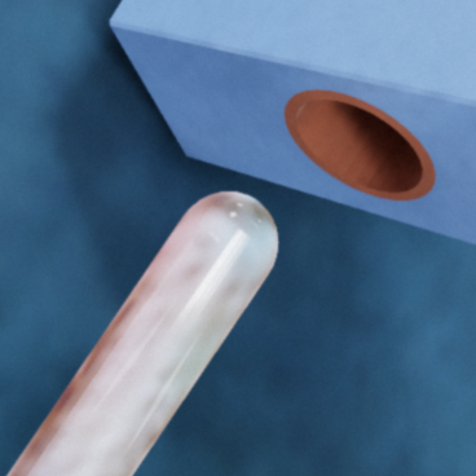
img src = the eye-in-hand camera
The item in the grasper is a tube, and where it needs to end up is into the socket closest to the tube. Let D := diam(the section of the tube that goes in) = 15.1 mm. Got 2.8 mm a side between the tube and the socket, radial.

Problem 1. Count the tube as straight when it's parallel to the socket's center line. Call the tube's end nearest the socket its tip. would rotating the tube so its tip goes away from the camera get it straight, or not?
no

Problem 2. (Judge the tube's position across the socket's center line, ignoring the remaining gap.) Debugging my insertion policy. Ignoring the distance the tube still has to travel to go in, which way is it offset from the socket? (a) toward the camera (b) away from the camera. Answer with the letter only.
a

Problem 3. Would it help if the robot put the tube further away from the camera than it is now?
Yes

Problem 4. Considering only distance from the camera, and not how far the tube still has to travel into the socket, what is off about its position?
It is too close to the camera

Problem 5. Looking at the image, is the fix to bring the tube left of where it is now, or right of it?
The fix is to bring it right.

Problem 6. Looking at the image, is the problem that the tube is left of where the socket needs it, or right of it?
It's left of it.

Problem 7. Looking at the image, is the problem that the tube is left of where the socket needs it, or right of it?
It's left of it.
